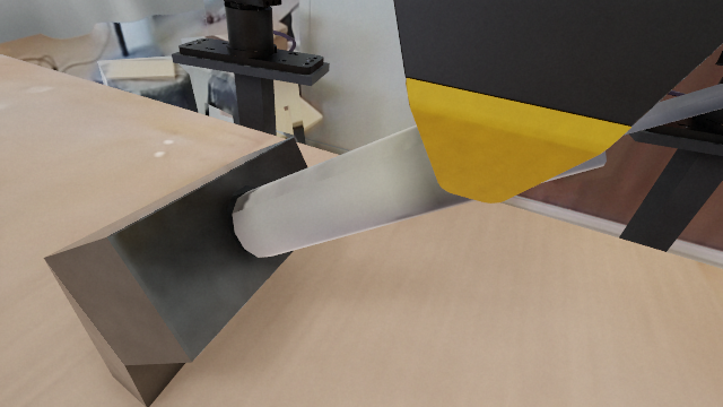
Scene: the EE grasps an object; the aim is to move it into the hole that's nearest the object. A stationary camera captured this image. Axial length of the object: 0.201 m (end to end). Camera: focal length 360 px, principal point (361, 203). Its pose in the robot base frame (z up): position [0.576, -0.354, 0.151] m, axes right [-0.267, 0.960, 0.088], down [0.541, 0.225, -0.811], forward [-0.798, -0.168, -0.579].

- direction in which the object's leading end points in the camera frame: [-0.85, 0.26, 0.46]
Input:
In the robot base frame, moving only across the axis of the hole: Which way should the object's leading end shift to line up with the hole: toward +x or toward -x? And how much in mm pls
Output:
0.4 mm -x
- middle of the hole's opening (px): (256, 220)
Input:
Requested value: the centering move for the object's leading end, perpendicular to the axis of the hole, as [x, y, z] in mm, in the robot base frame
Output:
[-0.4, -0.8, 1.3]
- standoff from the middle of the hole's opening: 0.7 mm
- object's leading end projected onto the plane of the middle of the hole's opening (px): (258, 224)
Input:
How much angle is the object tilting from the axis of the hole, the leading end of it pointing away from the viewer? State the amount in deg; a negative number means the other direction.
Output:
1
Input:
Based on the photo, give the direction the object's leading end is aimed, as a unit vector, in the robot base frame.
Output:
[0.00, -0.83, -0.55]
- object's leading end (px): (259, 224)
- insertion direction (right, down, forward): [-0.87, 0.22, 0.44]
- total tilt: 3°
